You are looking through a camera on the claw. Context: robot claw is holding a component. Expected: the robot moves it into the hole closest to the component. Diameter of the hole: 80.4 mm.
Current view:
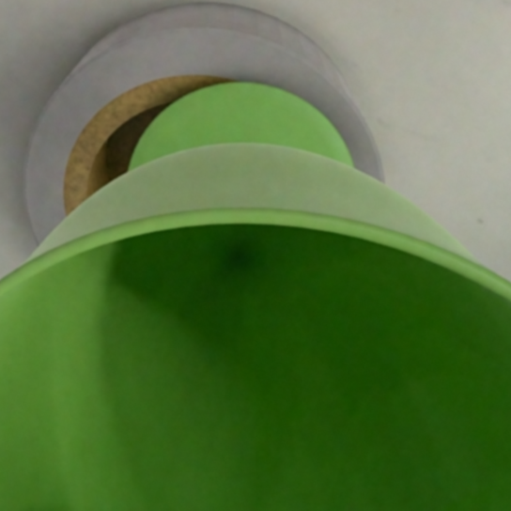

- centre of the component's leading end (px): (238,194)
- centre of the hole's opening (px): (195,205)
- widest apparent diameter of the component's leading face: 230 px
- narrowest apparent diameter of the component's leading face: 218 px
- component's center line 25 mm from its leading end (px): (238,215)
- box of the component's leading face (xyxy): [126, 81, 356, 300]
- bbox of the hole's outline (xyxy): [87, 100, 310, 298]
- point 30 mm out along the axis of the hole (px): (189,247)
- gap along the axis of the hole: 11.6 mm
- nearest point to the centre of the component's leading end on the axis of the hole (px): (192,220)

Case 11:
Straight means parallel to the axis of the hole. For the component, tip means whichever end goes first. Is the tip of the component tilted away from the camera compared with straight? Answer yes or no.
yes

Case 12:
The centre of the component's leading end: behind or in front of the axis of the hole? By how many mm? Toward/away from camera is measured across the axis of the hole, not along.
11.6 mm in front

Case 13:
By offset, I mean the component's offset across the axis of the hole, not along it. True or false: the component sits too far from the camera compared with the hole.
False

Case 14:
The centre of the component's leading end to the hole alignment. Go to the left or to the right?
left

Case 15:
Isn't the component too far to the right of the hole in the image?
Yes
